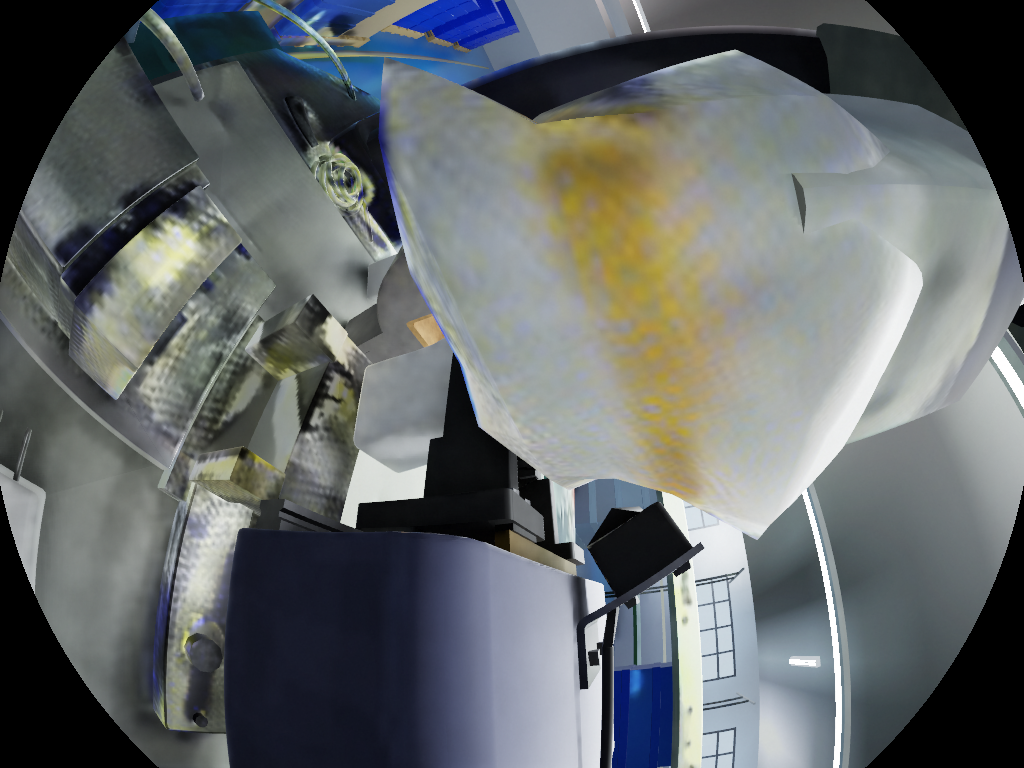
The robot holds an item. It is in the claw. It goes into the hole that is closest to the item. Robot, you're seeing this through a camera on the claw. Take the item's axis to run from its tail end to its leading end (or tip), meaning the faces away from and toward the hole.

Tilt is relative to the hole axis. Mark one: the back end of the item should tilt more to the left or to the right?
left

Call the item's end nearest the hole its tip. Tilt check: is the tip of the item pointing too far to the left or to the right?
left

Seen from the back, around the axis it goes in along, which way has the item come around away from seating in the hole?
Clockwise

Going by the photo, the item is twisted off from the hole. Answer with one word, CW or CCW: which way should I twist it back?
CCW

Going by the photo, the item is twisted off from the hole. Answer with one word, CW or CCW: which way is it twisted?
CW

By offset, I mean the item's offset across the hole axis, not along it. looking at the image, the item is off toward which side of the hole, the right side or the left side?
the left side

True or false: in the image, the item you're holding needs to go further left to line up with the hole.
False

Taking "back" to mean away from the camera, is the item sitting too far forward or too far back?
too far forward

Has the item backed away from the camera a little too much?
No

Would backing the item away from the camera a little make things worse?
No
